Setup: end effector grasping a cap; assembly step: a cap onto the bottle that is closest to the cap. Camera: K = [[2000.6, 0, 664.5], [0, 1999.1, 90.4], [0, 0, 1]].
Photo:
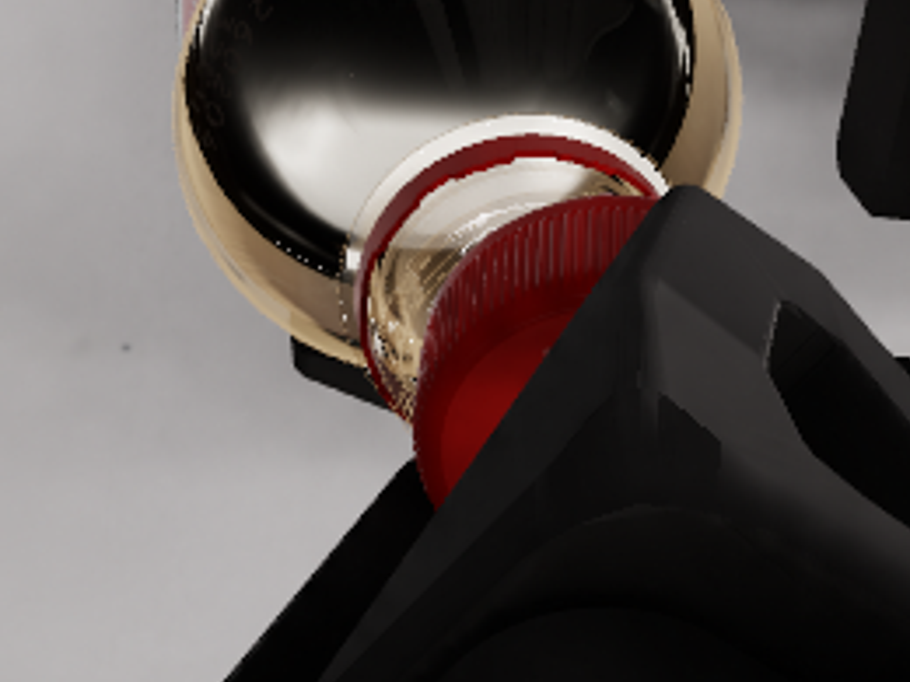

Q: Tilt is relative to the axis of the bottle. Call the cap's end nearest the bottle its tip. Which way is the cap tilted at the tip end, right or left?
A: Right
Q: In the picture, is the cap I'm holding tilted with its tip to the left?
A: No
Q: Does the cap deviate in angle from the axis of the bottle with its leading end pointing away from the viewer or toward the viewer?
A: Toward
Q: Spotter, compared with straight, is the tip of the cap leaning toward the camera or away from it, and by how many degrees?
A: Toward the camera, 2.1°
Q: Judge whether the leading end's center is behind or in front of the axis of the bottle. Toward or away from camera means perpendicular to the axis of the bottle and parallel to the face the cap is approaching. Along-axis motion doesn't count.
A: In front
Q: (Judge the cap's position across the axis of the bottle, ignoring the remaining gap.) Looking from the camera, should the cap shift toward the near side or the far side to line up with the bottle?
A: Far side
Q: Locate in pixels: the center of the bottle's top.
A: (550, 370)
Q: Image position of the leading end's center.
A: (615, 357)
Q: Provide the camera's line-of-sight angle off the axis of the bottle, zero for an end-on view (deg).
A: 29.7°
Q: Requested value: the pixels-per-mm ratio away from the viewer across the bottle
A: 10.5
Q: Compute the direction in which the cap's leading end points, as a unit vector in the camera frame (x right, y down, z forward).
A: [-0.02, -0.44, 0.90]
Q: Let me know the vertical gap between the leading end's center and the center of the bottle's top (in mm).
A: 10 mm
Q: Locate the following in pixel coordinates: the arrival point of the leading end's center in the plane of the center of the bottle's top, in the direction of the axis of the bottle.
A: (593, 302)
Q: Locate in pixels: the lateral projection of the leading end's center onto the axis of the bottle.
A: (570, 428)
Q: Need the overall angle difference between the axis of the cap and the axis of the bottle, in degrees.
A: 12.3°
